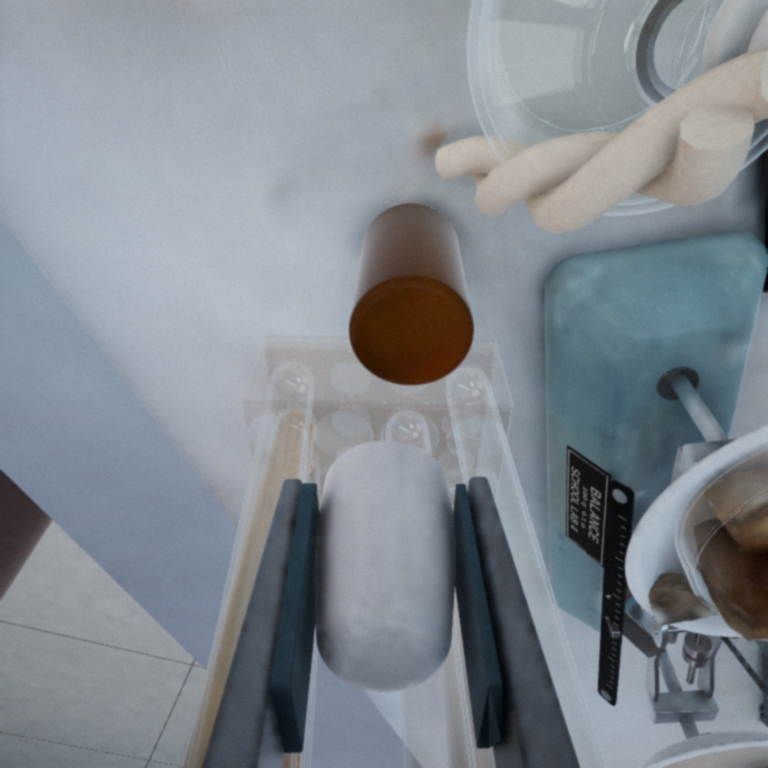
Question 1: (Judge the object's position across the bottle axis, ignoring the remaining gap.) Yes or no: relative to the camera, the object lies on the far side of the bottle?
Yes

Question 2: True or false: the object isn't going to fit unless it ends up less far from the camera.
True

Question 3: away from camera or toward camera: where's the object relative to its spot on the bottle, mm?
away from camera, 25.4 mm

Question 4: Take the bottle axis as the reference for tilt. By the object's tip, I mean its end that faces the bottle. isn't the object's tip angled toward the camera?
no

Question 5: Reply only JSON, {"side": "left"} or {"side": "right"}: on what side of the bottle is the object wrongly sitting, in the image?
{"side": "left"}

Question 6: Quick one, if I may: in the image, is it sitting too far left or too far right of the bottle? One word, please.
left

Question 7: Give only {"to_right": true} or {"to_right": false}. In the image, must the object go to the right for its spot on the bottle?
{"to_right": true}
